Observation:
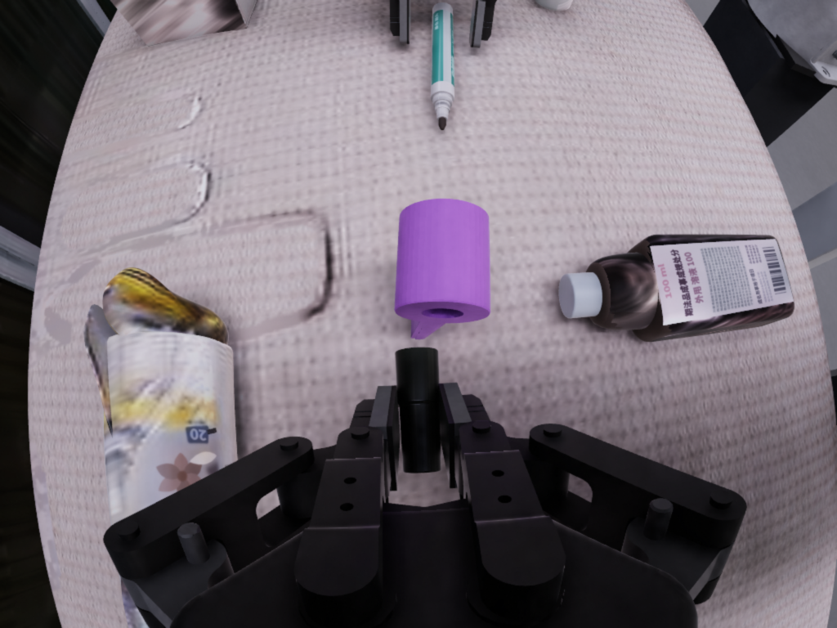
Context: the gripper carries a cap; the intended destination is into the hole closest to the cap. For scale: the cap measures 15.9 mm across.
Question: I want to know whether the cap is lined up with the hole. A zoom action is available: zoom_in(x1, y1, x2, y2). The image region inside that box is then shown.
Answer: zoom_in(290, 290, 530, 530)
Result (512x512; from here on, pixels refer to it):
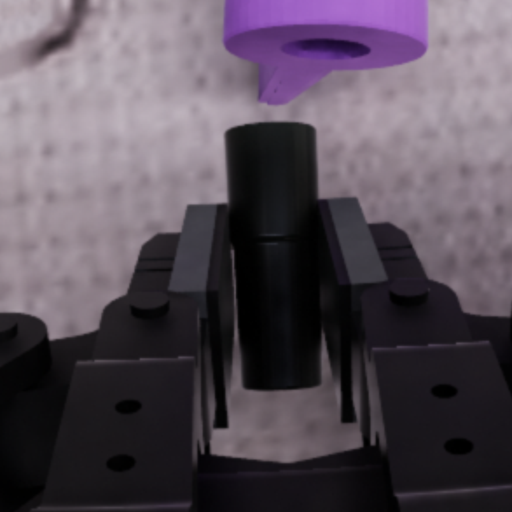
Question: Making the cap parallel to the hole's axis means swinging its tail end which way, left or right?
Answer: Left
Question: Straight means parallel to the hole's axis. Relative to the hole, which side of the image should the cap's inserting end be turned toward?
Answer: Right
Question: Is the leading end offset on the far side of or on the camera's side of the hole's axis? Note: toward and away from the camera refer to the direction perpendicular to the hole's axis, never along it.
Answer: Camera's side
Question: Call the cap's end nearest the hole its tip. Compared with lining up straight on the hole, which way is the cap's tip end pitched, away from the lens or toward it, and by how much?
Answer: Away from the lens, 3°
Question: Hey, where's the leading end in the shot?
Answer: [270, 130]
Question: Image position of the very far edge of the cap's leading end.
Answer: [271, 139]
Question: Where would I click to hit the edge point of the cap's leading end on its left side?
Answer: [223, 132]
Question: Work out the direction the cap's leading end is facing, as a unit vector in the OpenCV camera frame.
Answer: [-0.05, -0.96, 0.28]
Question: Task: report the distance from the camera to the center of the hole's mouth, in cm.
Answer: 16.8 cm
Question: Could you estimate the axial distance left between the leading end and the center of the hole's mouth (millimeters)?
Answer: 16.2 mm
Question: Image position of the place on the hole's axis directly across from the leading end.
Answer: [323, 137]
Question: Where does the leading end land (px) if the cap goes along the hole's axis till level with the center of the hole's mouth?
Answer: [273, 38]
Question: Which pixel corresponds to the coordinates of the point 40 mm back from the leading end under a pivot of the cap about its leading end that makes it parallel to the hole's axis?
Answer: [261, 364]
